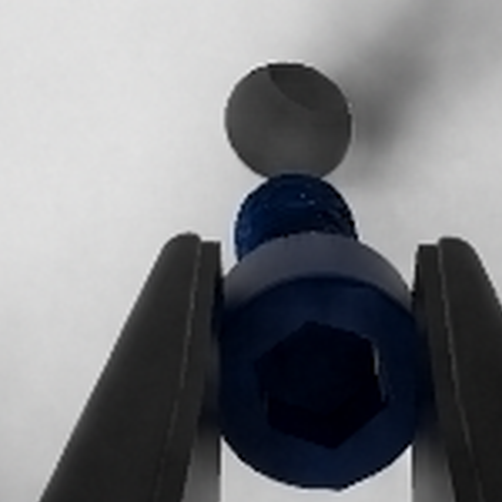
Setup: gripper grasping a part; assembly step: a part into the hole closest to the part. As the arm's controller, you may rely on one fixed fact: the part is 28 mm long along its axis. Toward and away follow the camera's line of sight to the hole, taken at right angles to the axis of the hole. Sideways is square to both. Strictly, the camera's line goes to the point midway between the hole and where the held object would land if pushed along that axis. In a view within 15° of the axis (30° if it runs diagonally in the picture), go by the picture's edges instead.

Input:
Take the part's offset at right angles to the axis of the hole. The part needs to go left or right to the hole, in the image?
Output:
Left
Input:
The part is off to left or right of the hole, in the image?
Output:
Right
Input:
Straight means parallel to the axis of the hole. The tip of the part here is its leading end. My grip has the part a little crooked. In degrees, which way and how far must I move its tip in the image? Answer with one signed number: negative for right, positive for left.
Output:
-10°
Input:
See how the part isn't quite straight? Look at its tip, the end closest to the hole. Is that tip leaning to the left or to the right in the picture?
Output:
Left
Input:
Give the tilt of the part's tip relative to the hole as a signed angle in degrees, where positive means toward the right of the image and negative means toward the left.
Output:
-10°
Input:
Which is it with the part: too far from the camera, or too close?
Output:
Too far from the camera, 4.1 mm.
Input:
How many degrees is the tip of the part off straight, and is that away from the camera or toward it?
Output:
12°, away from the camera
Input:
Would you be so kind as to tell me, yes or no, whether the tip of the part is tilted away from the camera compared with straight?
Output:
Yes
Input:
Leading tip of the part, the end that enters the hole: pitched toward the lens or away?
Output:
Away
